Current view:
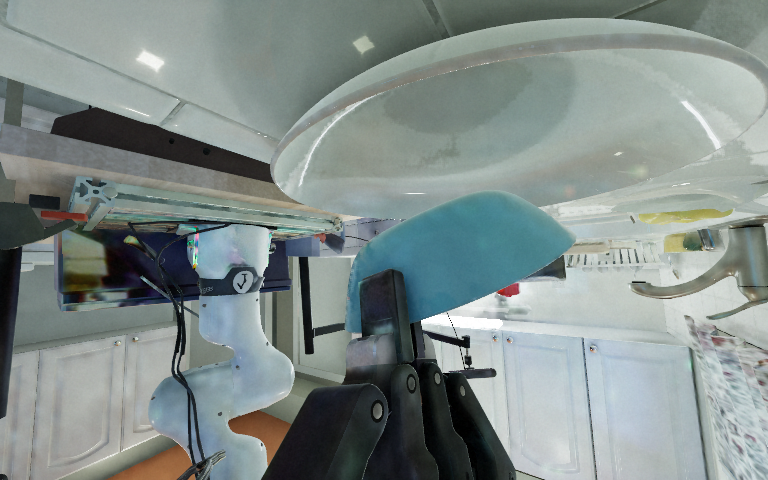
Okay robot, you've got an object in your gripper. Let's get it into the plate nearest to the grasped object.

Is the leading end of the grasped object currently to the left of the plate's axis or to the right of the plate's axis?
left

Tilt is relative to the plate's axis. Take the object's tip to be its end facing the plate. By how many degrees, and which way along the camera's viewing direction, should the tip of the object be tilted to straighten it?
6° away from the camera

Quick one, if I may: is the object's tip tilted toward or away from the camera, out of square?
Toward

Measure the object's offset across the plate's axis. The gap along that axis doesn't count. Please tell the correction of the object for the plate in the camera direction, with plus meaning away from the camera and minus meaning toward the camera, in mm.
-9 mm

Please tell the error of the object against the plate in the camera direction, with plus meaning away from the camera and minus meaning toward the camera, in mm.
+9 mm
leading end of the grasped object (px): (421, 216)
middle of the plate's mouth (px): (464, 188)
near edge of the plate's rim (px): (495, 62)
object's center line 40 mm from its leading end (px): (446, 272)
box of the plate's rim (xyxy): [276, 52, 761, 218]
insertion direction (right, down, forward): [-0.04, -1.00, 0.09]
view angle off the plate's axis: 75°
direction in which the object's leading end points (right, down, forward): [-0.40, -0.91, 0.07]
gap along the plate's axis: 14 mm
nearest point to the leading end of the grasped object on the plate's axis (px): (465, 210)
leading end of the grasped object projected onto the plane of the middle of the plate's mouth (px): (420, 195)
